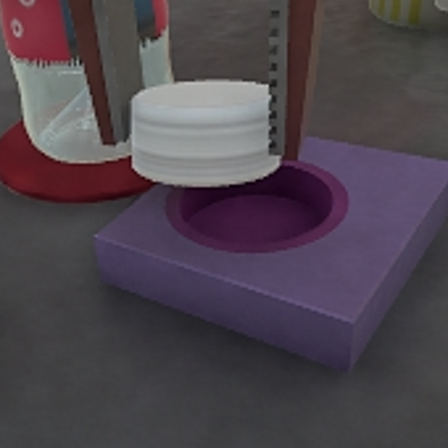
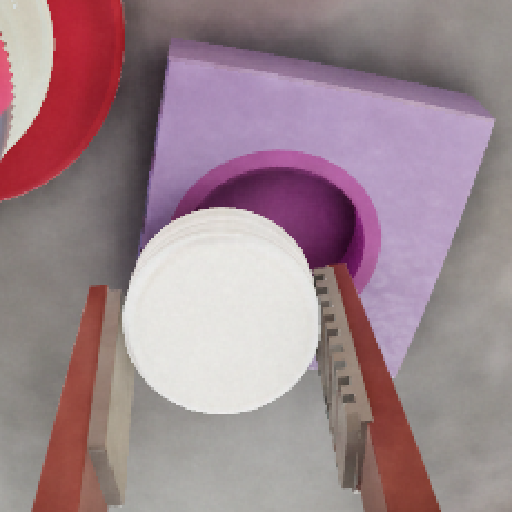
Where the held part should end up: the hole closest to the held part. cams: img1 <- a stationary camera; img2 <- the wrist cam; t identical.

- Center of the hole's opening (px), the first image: (254, 199)
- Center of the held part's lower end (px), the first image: (205, 164)
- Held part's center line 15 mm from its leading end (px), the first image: (205, 109)
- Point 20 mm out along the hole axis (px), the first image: (253, 135)
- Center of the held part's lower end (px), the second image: (222, 294)
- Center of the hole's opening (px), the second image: (274, 249)
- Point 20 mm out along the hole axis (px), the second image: (282, 300)
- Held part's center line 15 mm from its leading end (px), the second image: (221, 323)
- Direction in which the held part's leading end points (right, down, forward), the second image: [0.07, -0.29, 0.96]
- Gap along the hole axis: 12.1 mm
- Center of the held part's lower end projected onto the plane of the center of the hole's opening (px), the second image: (221, 264)
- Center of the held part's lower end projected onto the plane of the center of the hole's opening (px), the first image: (207, 201)
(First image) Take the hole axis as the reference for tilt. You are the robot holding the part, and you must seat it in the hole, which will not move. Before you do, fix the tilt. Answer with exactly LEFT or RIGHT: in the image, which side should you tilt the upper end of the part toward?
LEFT
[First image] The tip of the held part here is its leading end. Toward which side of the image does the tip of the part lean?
Left
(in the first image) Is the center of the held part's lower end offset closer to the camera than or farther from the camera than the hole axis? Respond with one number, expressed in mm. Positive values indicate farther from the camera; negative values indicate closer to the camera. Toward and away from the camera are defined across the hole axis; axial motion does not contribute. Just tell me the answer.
0.5
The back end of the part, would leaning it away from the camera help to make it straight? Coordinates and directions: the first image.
No
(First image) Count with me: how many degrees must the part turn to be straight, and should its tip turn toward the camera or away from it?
12 degrees, away from the camera.
